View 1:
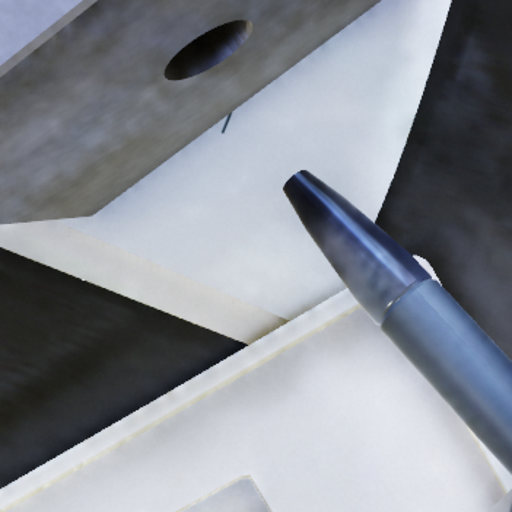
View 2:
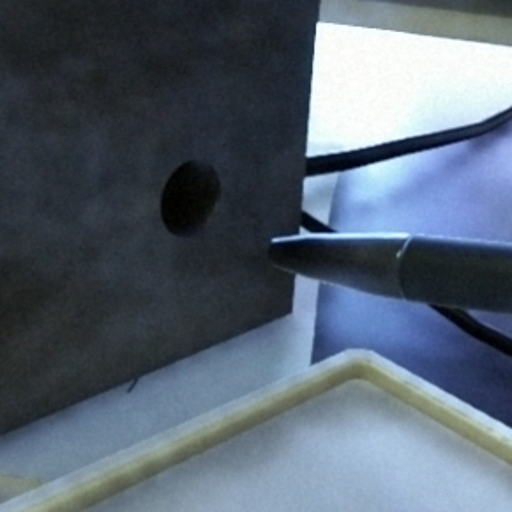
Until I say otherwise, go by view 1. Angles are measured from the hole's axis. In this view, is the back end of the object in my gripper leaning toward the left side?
No

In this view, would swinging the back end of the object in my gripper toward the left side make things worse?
No

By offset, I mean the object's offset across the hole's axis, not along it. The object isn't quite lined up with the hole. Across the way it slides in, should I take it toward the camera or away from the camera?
toward

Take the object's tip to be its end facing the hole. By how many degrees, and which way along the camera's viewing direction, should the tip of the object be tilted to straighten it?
12° toward the camera

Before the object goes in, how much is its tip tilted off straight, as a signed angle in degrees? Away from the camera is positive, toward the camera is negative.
+12°
